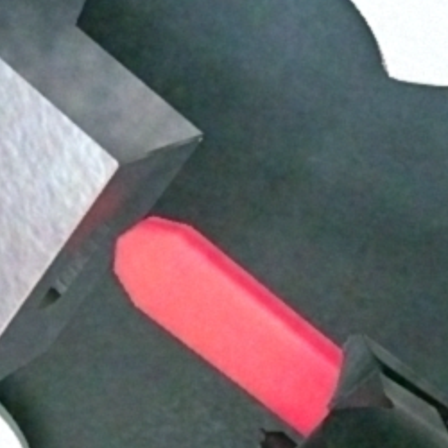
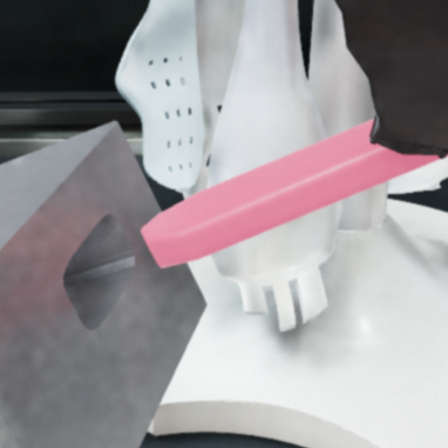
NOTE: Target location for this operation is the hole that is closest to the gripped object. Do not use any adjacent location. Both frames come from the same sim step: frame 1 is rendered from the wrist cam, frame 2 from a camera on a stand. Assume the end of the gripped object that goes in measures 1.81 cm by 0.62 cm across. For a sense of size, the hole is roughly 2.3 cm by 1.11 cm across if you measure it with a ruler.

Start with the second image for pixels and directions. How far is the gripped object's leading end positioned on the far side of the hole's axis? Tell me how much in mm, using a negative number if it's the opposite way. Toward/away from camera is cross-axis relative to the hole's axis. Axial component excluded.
11.1
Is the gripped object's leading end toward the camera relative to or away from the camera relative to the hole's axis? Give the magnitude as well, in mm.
Away, 11.1 mm
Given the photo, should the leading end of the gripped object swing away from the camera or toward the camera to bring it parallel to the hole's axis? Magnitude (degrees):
Away, 1.5°
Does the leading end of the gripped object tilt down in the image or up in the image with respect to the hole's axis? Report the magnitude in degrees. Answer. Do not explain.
Down, 3.1°
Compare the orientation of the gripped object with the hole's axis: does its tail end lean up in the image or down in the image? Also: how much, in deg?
Up, 3.1°
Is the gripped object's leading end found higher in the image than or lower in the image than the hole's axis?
Higher
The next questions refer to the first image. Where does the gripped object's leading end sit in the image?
[127, 233]
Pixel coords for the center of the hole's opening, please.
[75, 264]
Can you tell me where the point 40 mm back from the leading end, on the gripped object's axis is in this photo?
[297, 381]
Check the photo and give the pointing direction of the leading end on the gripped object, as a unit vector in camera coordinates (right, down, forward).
[-0.73, -0.62, 0.30]
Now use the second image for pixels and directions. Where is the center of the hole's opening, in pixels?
[101, 270]
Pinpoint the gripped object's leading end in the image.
[151, 242]
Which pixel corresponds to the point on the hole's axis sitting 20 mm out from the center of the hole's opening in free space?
[218, 233]
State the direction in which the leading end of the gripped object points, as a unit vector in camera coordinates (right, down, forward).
[-0.86, 0.34, 0.39]
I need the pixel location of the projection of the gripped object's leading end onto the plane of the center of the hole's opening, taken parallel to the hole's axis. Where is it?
[130, 249]
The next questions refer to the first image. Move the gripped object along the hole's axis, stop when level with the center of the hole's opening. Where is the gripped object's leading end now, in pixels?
[111, 219]
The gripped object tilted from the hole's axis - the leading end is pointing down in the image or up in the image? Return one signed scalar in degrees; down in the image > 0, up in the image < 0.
1.1
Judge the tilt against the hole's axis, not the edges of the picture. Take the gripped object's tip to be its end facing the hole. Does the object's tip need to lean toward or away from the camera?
It needs to lean toward the camera.
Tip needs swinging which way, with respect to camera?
Toward the camera.
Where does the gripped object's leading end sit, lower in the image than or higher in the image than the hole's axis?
Higher
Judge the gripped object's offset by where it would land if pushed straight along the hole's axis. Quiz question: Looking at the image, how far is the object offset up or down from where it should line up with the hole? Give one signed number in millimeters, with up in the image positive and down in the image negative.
+10.7 mm
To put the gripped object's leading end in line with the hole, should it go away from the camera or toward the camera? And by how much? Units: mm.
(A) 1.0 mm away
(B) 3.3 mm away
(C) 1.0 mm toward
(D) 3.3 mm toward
B
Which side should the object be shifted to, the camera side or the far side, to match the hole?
The far side, 3.3 mm.
